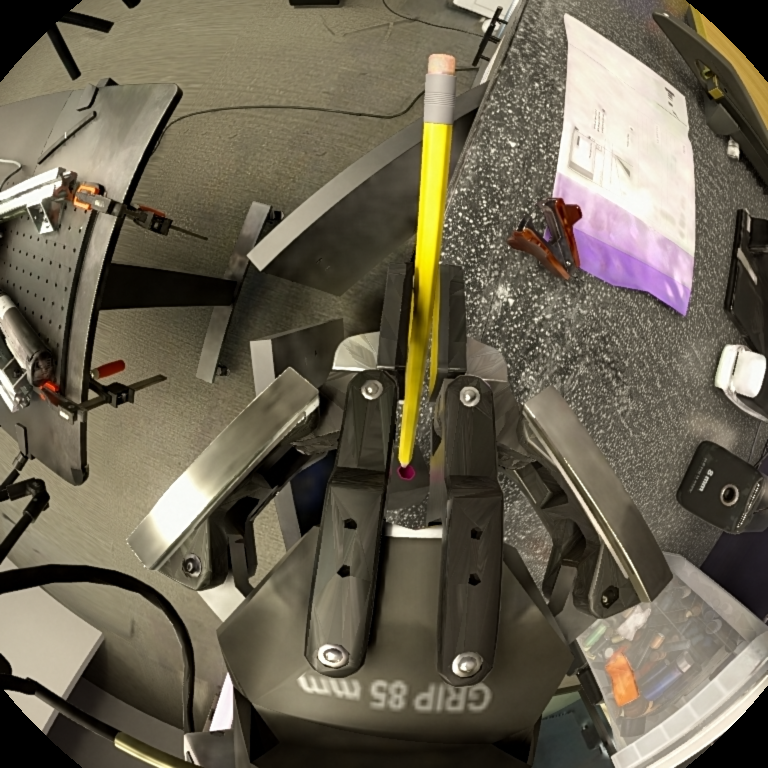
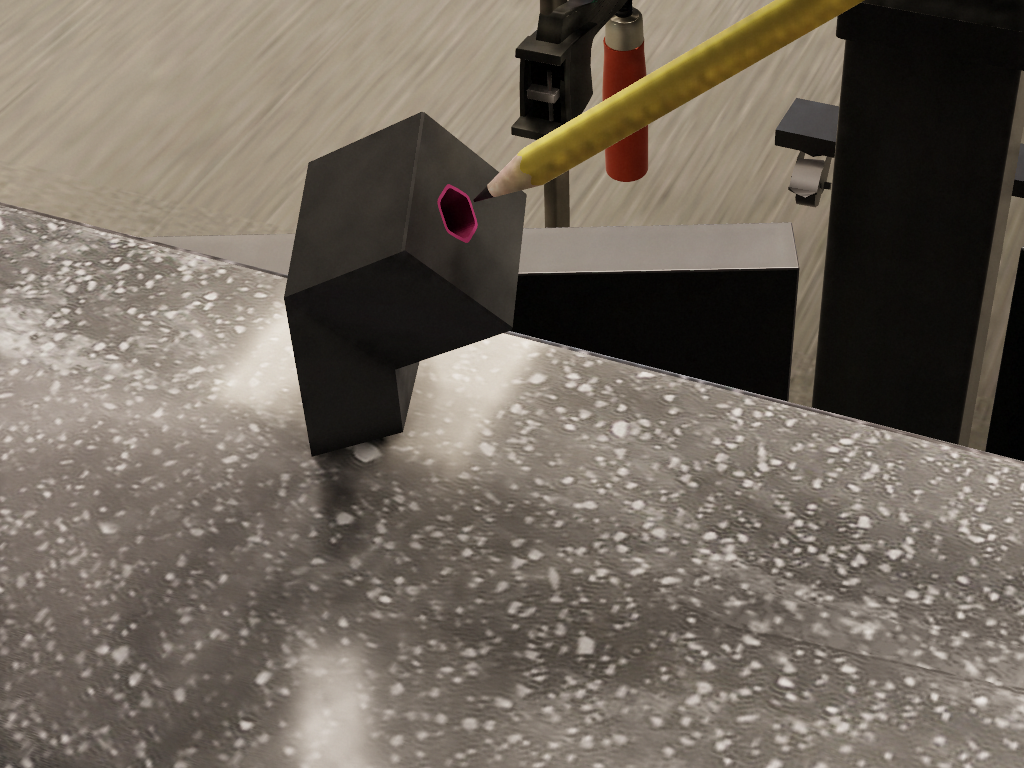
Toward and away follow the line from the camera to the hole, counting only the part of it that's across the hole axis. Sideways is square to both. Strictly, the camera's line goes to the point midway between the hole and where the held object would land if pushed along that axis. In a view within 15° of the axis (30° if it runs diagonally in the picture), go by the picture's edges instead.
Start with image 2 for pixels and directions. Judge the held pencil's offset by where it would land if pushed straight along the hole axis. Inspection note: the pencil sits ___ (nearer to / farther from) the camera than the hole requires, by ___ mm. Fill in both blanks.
Farther from, 2.2 mm

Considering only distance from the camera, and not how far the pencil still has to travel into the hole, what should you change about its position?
Move it closer to the camera

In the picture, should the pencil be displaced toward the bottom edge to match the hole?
Yes

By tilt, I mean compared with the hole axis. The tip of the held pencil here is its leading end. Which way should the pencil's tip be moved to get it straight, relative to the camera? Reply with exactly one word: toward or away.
away

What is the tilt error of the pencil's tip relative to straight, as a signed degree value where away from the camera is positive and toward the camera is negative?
-11°

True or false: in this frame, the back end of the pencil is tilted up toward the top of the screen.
True
